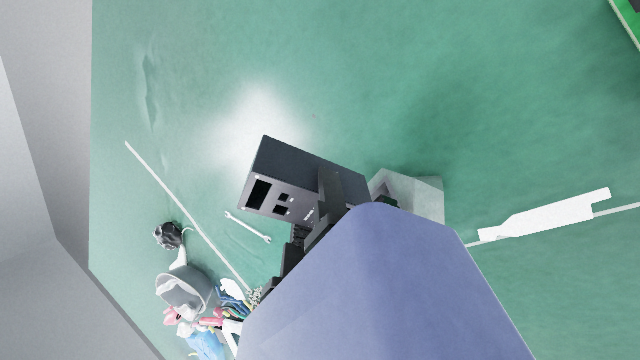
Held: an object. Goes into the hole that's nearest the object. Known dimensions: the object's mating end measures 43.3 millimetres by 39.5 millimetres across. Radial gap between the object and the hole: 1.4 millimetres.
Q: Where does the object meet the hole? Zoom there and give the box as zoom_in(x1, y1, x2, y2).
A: zoom_in(150, 90, 420, 360)
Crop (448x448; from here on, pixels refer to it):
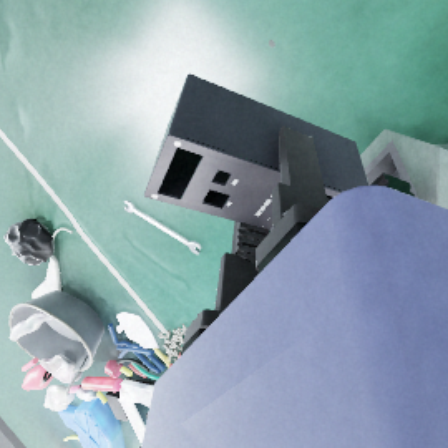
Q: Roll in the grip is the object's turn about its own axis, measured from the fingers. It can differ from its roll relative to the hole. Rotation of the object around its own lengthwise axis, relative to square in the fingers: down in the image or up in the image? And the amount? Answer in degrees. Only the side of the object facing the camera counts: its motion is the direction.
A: 1° down
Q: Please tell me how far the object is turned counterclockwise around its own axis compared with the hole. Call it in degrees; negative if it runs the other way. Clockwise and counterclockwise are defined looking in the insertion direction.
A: -1
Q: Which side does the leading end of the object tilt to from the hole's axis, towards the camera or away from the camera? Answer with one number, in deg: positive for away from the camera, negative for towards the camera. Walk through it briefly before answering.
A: If it were straight, the object would be seen about 57° from end-on
It's seen about 57° from end-on
Its back end leans 57 - 57 = 0°
Answer: 0
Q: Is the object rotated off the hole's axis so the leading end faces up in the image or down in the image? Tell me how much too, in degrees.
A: 0°
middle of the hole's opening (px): (376, 203)
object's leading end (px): (343, 193)
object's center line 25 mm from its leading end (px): (303, 179)
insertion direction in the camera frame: [0.88, 0.33, 0.35]
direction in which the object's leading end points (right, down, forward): [0.88, 0.32, 0.35]
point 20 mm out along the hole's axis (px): (348, 193)
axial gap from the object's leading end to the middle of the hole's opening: 24.7 mm
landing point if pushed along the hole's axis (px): (378, 205)
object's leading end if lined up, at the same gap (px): (341, 190)
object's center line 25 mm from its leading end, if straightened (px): (304, 179)
